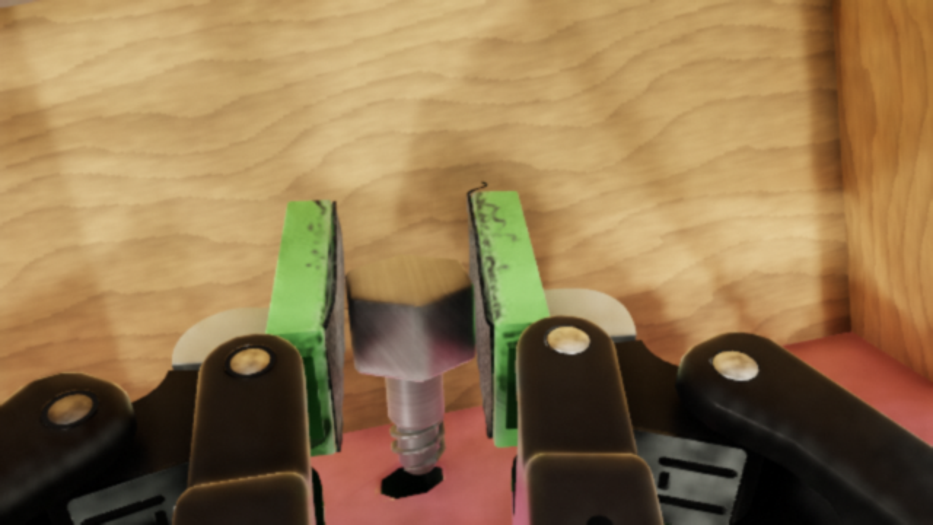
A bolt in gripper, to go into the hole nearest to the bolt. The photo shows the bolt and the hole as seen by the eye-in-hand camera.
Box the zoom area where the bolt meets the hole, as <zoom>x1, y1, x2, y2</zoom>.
<zoom>330, 265, 590, 525</zoom>
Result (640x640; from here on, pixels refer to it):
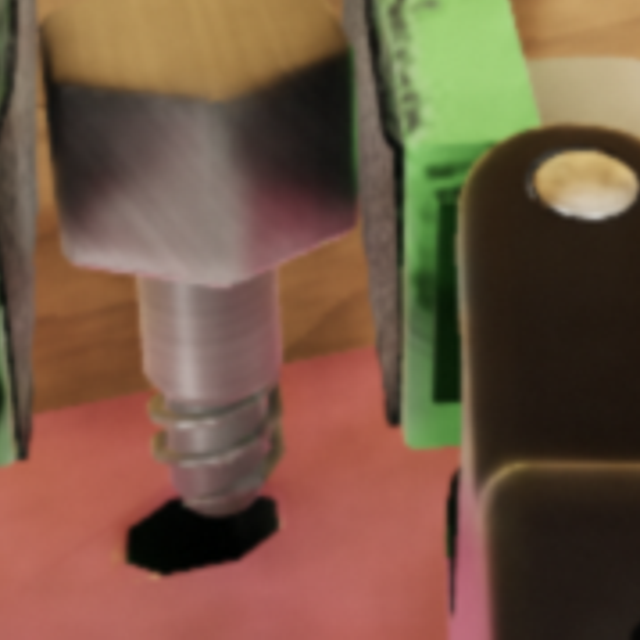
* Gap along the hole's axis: 1.9 mm
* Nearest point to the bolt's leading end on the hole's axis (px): (195, 499)
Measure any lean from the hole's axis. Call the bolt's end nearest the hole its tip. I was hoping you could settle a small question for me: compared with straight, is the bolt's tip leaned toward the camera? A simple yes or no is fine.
No
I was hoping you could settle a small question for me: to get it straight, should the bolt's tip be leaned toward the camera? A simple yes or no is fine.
Yes
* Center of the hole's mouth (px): (200, 521)
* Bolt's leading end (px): (221, 496)
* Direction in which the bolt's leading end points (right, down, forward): [0.03, 0.93, 0.36]
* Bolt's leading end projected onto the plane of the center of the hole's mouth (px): (226, 519)
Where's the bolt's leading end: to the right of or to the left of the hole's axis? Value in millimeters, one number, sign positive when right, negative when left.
1.9
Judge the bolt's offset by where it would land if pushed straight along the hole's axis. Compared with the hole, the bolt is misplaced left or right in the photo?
Right
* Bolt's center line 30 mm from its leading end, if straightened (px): (137, 112)
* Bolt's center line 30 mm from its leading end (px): (198, 122)
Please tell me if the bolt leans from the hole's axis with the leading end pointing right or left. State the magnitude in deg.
Left, 7°
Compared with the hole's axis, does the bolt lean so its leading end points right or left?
Left
